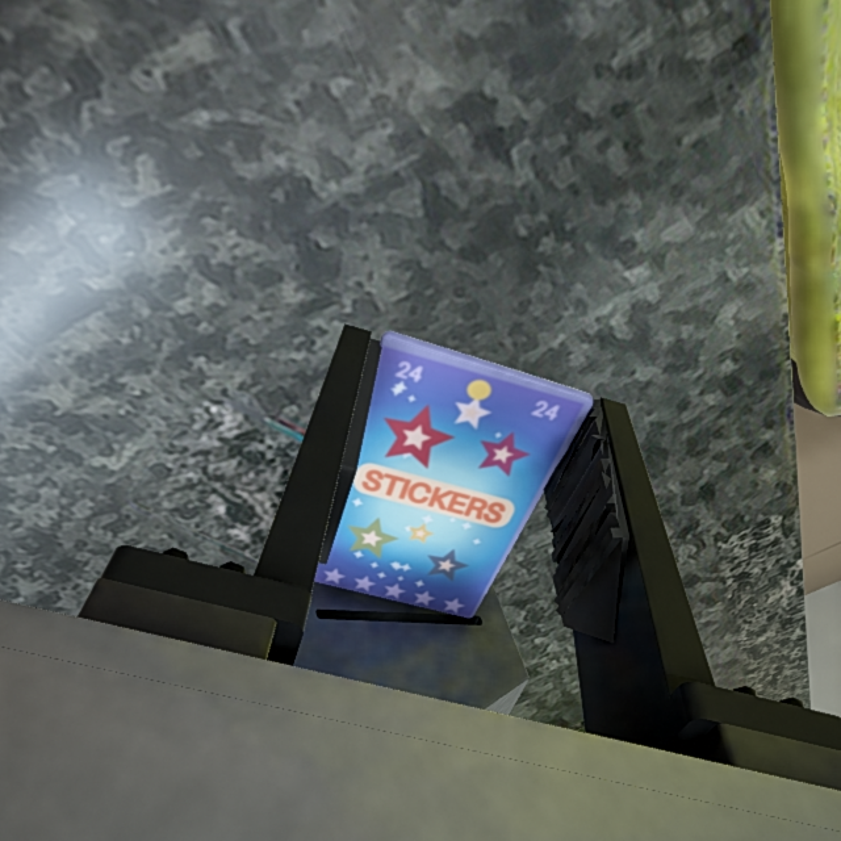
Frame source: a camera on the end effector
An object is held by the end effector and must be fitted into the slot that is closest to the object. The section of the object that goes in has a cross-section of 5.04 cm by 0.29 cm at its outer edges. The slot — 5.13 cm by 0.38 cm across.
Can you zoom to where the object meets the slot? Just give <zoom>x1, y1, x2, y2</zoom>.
<zoom>100, 200, 610, 710</zoom>
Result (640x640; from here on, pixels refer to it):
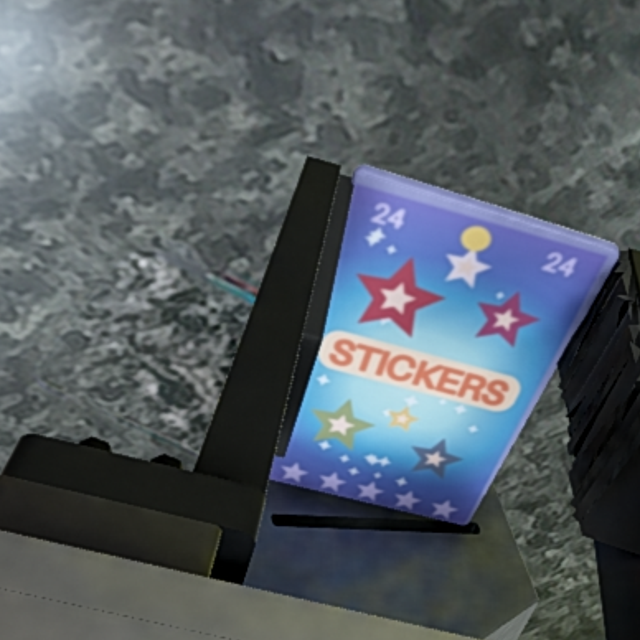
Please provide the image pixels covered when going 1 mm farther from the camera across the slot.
3.1
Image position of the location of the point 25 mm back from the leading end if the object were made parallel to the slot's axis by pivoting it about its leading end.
(398, 422)
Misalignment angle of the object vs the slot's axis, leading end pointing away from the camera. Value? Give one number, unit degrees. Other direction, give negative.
5
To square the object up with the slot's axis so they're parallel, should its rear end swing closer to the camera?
no
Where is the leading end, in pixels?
(367, 500)
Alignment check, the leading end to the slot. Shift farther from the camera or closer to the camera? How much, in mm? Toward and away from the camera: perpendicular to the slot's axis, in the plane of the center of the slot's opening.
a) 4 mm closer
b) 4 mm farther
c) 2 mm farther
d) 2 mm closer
a
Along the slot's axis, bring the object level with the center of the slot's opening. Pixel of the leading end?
(365, 505)
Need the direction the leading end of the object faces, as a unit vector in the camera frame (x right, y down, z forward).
[-0.28, 0.77, 0.58]
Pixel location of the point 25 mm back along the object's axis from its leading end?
(397, 429)
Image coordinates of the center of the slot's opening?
(379, 524)
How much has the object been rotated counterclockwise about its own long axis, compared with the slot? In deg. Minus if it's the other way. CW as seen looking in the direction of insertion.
-15
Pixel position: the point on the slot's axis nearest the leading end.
(381, 519)
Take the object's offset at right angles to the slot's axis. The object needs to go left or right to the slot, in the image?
Right
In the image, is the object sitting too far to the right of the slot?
No
